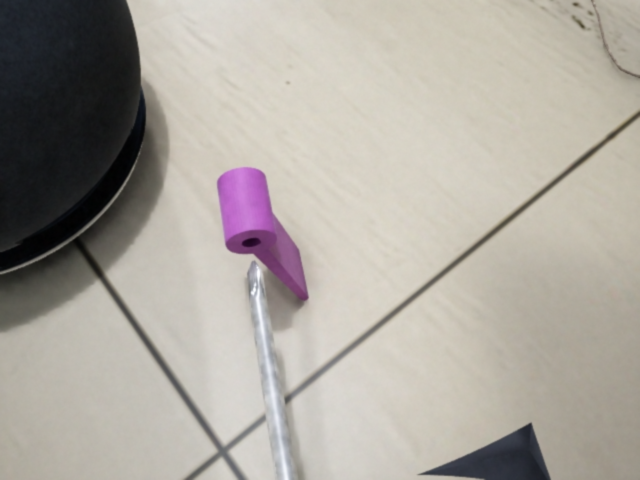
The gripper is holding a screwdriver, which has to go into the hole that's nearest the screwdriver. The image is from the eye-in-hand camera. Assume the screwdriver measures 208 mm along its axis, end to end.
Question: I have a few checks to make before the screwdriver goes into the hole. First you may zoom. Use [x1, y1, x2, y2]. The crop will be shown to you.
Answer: [190, 210, 320, 340]
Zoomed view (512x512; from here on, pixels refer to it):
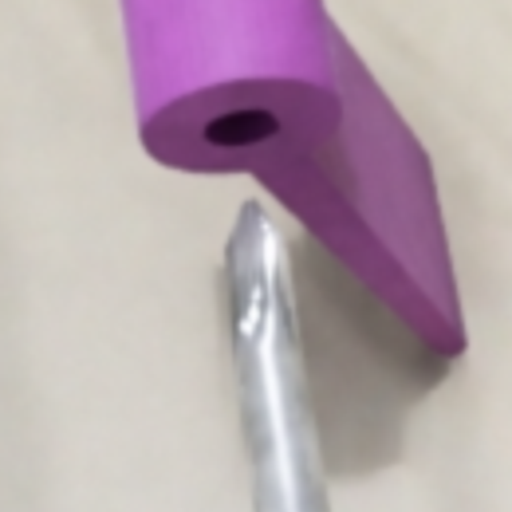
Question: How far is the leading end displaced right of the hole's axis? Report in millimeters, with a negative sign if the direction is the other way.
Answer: -0.4
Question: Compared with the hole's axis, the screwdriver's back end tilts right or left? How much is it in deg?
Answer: 0°
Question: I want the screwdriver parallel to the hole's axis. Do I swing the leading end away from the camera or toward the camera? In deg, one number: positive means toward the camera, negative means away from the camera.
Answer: 12
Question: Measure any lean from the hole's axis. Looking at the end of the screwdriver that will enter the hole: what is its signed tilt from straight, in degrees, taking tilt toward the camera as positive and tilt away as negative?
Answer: -12°
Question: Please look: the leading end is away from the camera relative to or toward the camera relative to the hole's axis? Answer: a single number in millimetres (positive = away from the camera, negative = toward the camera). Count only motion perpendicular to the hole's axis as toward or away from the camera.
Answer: 0.0
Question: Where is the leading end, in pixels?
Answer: x=250, y=203
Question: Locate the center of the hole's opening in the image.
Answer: x=242, y=127
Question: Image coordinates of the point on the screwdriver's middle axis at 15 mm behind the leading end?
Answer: x=273, y=353
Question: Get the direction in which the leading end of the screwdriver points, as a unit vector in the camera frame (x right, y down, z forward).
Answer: [-0.19, -0.76, 0.62]
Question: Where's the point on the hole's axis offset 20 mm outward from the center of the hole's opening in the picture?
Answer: x=278, y=347
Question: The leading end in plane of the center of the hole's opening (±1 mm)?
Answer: no
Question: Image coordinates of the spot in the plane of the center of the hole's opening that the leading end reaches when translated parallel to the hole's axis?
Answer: x=238, y=128
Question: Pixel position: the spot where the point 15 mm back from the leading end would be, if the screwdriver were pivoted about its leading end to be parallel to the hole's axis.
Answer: x=277, y=371
